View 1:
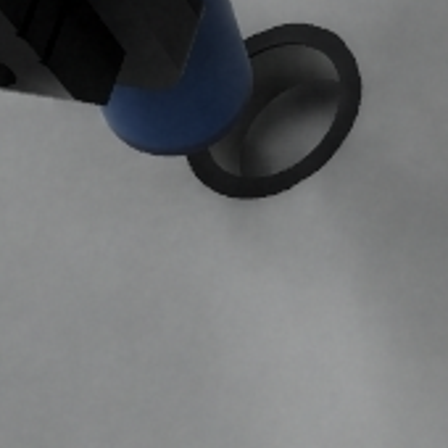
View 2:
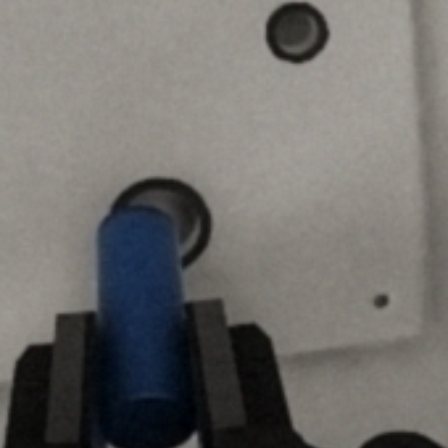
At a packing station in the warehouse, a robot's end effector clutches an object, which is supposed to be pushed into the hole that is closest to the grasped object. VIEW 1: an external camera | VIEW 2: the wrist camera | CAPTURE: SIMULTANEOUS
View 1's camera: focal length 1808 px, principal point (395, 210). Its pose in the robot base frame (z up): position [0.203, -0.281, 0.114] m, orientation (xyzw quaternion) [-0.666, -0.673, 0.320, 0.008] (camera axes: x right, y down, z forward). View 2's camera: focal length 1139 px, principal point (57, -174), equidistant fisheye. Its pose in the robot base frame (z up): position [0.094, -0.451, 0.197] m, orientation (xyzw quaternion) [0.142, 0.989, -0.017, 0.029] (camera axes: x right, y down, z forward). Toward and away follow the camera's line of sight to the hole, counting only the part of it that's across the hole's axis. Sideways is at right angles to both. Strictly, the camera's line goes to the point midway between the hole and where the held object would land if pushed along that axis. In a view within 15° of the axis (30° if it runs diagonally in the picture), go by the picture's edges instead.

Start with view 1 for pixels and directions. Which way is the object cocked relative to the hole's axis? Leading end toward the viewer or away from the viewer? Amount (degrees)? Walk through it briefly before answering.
Leading end at (176, 88)
10 mm back along its center line: (157, 41)
If it were straight, that would be at (124, 38)
The difference has a component of 20.8 px toward the viewer
At about 7.08 px/mm, that's 20.8 / 7.08 = 2.9 mm
Its rear end leans asin(2.9 / 10) = 17° that way, so its leading end points away from the viewer
Answer: 17° away
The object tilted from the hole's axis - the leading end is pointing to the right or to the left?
left
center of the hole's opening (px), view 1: (271, 109)
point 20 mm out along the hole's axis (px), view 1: (176, 11)
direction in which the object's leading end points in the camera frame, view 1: [0.07, 0.40, 0.92]
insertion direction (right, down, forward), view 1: [0.42, 0.44, 0.79]
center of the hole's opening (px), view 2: (159, 227)
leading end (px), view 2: (136, 234)
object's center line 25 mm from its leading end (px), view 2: (142, 322)
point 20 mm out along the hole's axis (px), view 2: (162, 260)
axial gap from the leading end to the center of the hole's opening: 12.3 mm
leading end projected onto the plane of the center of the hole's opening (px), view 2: (136, 215)
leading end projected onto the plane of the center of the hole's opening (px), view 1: (235, 144)
